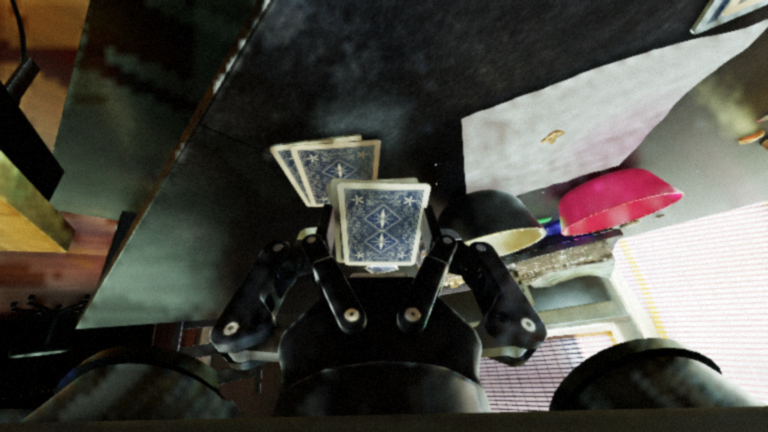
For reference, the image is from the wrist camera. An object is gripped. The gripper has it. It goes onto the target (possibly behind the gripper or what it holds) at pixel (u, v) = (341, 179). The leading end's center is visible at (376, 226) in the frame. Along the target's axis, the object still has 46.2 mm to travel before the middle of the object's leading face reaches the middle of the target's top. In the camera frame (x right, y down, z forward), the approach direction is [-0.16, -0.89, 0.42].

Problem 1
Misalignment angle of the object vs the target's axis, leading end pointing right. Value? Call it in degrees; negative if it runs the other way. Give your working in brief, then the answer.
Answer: Leading end at (376, 226)
10 mm back along its center line: (376, 235)
If it were straight, that would be at (378, 237)
The difference has a component of 1.7 px left
At about 1.28 px/mm, that's 1.7 / 1.28 = 1.3 mm
Its tail end leans asin(1.3 / 10) = 7° that way, so its leading end points right
Final answer: 7
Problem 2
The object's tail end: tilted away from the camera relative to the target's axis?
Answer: no
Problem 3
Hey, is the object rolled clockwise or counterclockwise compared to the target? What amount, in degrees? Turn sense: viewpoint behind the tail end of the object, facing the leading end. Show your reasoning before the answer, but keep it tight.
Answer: Across its leading end, its midline runs from (333, 226) to (418, 226)
Matched to the target, that would run from (333, 225) to (418, 226)
So it's rolled about 1° counterclockwise
Final answer: counterclockwise, 1°
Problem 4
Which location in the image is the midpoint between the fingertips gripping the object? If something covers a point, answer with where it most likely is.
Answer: (378, 208)
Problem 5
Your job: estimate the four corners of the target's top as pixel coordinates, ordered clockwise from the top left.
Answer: (288, 146), (381, 139), (375, 201), (312, 207)
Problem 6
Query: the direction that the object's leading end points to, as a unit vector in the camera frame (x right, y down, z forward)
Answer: [-0.02, -0.66, 0.75]
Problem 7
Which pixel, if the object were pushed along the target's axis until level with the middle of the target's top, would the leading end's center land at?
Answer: (368, 178)
